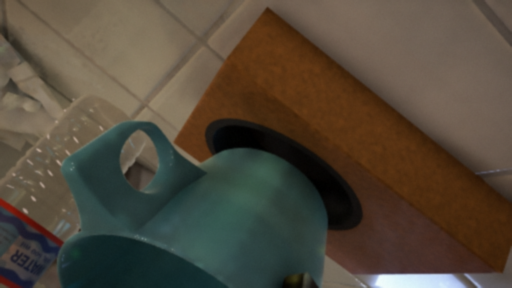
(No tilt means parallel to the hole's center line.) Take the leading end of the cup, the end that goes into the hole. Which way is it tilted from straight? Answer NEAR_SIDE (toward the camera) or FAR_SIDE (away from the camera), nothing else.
FAR_SIDE
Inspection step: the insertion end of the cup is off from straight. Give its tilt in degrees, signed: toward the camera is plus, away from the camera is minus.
-23.4°
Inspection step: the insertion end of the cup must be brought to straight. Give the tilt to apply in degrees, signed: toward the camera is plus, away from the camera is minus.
23.4°
